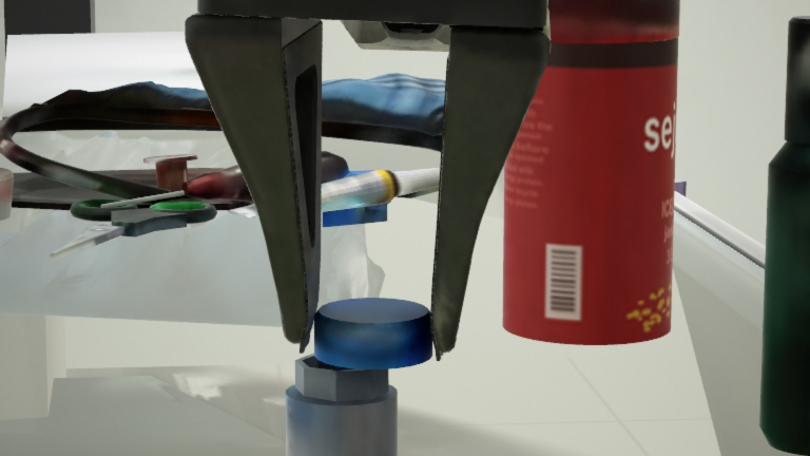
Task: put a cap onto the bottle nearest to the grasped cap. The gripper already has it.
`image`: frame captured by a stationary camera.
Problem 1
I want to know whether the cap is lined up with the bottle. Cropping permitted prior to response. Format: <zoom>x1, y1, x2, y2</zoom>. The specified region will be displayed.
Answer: <zoom>210, 156, 510, 456</zoom>
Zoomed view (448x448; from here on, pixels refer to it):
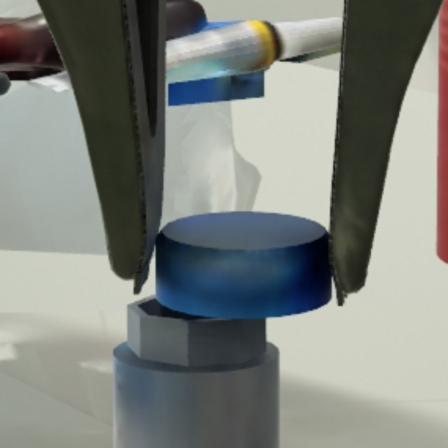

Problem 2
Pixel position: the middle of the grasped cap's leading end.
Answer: (243, 295)

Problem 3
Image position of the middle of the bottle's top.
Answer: (196, 305)

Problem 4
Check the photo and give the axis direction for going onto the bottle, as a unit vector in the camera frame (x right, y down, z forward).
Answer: [0.00, 0.99, 0.17]

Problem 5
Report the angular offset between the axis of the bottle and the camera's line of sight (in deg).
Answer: 76°

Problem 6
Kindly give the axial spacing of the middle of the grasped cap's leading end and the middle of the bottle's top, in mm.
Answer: 3.1 mm

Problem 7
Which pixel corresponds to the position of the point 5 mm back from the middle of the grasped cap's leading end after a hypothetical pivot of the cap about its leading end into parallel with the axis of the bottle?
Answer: (243, 262)

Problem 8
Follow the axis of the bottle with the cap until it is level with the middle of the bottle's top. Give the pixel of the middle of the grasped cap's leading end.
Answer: (243, 316)

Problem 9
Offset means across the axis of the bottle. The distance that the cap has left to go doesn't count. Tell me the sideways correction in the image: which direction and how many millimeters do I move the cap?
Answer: Left, 7.0 mm

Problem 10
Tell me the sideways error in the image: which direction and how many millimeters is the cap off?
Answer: Right, 7.0 mm

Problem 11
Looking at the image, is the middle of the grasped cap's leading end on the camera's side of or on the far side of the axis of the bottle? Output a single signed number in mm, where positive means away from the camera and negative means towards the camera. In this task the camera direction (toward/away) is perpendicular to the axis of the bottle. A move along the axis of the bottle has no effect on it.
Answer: -6.7

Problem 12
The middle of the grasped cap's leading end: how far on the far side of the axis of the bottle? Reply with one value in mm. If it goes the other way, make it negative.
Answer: -6.7

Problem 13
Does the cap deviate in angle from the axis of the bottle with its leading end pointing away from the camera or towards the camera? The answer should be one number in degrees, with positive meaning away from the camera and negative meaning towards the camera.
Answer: 1

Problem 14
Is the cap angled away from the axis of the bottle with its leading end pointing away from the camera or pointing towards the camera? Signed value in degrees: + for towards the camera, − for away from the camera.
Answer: -1
